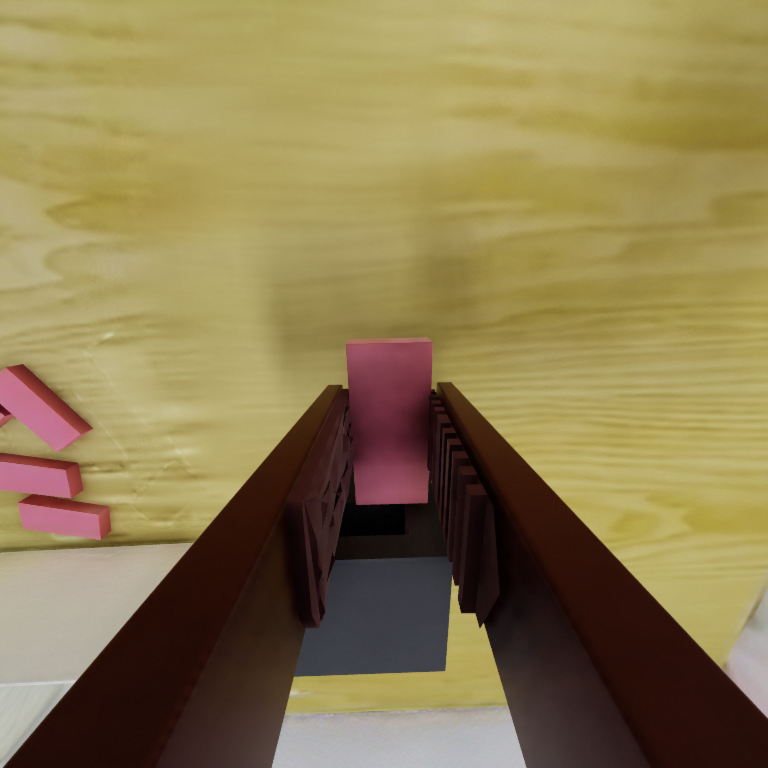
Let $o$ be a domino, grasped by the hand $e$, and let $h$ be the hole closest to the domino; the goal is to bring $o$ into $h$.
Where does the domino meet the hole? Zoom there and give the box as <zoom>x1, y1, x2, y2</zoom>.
<zoom>200, 290, 510, 600</zoom>
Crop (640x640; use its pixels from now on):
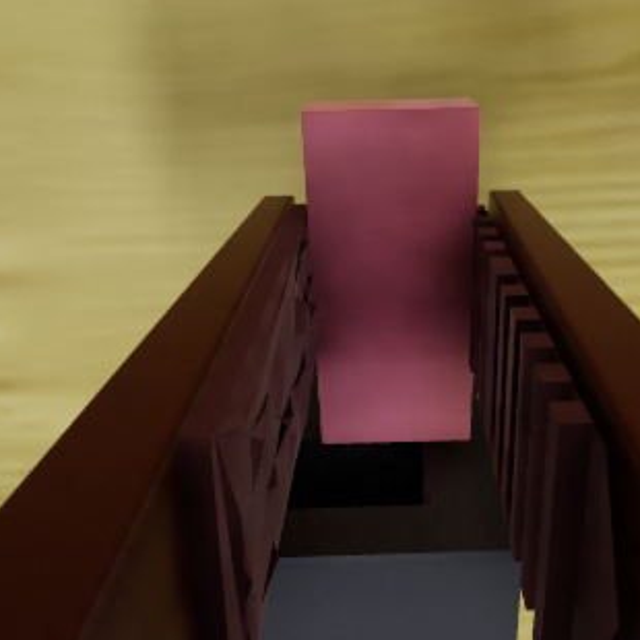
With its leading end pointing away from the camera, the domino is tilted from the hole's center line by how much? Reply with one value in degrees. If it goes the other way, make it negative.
0
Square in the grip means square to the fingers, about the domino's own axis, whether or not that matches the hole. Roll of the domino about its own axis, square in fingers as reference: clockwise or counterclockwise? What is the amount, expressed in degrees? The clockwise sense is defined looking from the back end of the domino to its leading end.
Counterclockwise, 1°
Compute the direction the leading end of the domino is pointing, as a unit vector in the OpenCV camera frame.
[0.02, 0.95, 0.31]
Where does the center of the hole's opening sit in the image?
(334, 470)
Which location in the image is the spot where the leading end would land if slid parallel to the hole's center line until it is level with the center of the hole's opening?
(395, 436)
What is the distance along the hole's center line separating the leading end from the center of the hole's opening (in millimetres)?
2.0 mm
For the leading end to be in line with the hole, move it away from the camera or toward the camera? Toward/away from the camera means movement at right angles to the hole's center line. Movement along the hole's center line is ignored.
Toward
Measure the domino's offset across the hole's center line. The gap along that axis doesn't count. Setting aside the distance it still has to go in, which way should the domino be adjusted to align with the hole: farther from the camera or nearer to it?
Nearer
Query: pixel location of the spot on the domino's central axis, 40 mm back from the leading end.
(390, 147)
